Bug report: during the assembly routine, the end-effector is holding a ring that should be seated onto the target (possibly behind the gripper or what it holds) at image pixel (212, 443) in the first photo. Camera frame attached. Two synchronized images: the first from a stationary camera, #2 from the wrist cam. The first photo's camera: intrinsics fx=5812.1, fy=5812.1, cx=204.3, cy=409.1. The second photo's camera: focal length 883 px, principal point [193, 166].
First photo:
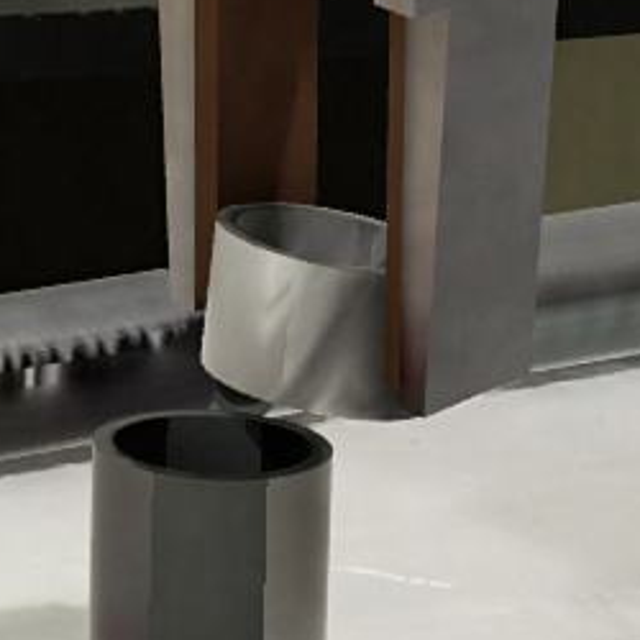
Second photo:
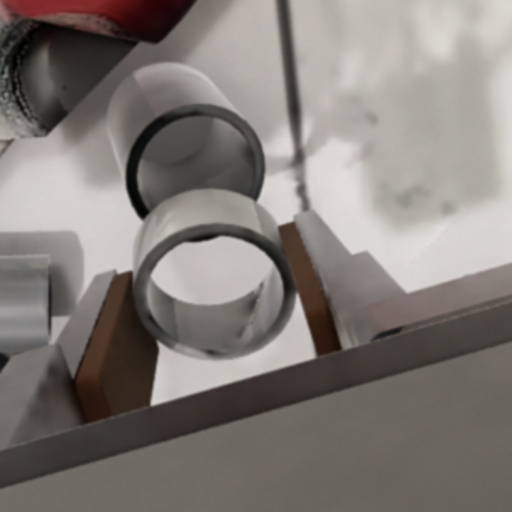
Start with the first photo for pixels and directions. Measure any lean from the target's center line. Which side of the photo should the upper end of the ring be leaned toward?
The left.
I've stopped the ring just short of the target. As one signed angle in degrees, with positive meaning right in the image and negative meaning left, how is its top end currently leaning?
5°
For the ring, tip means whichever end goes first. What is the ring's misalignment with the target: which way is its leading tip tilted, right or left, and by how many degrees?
Left, 5 degrees
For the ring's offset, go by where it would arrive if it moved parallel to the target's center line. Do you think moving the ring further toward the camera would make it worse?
No
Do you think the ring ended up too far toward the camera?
No
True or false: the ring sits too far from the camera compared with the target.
True
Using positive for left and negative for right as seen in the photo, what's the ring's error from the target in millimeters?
-10.6 mm
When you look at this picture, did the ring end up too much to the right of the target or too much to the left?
right
